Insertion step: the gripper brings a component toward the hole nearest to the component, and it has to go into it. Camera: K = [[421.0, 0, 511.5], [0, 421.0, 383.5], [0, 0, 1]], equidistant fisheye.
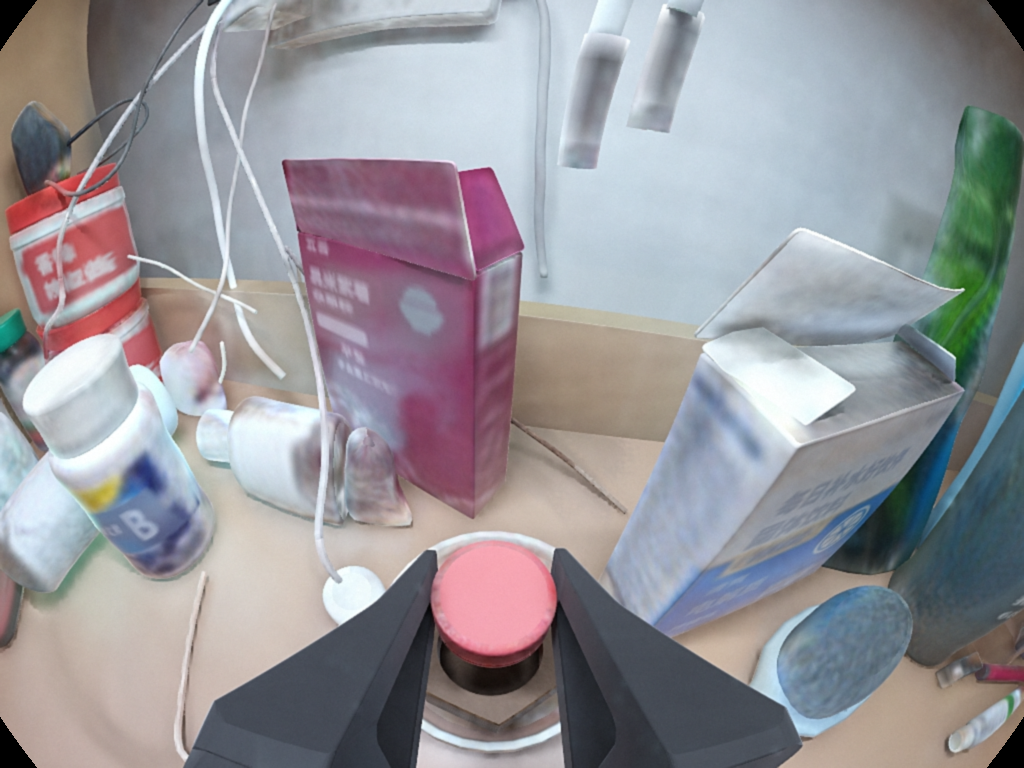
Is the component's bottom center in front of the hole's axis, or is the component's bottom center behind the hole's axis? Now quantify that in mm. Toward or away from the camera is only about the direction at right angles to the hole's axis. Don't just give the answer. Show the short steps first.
Bottom at (492, 613), hole at (490, 646)
Gap along the axis ≈ 27.7 mm
Pushed straight in, it lands at (490, 642)
Its miss has a component of 4.3 px away from the viewer
Scale that way ≈ 2.7 px/mm
Offset = 4.3 / 2.7 = 1.6 mm
So: 1.6 mm behind
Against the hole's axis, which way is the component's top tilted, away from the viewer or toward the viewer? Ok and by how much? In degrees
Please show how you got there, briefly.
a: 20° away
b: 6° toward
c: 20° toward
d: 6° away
Bottom at (492, 613)
10 mm back along its center line: (493, 603)
If it were straight, that would be at (493, 599)
The difference has a component of 3.4 px toward the viewer
At about 3.4 px/mm, that's 3.4 / 3.4 = 1.0 mm
Its top leans asin(1.0 / 10) = 6° that way, so its bottom points away from the viewer
So: b
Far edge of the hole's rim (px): (493, 600)
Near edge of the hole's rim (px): (486, 695)
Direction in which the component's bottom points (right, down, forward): [-0.06, 0.73, 0.68]
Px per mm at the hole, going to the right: 3.0
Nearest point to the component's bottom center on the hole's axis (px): (492, 618)
